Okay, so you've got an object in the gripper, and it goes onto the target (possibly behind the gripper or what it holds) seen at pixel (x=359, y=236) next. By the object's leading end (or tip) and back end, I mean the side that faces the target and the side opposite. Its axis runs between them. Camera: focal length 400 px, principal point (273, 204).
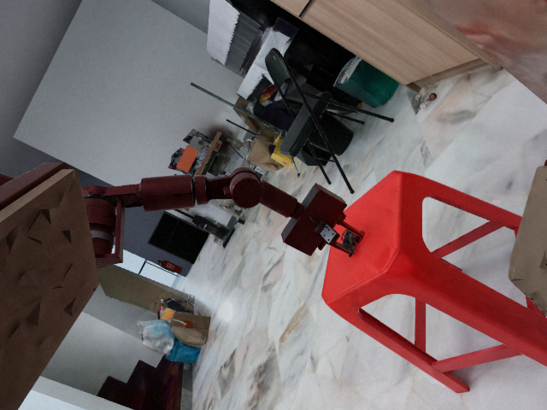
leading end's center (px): (351, 240)
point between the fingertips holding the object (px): (354, 242)
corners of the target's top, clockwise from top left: (335, 217), (402, 161), (397, 265), (318, 308)
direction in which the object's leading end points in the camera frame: [0.84, 0.47, 0.27]
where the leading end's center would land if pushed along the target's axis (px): (354, 241)

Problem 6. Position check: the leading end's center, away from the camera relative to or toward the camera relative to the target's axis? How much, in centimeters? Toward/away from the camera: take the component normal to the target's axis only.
Can't tell exactly from this view: probably between 0.00 cm and 2.20 cm away. I'd look again from closer, or from another side.

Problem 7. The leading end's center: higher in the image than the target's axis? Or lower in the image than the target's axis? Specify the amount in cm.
Hard to tell from this view: probably between 0.90 cm lower and 1.90 cm lower. I'd look again from closer, or from another side.

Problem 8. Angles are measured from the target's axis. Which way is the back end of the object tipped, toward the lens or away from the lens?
Toward the lens

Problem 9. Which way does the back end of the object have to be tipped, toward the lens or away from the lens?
Away from the lens
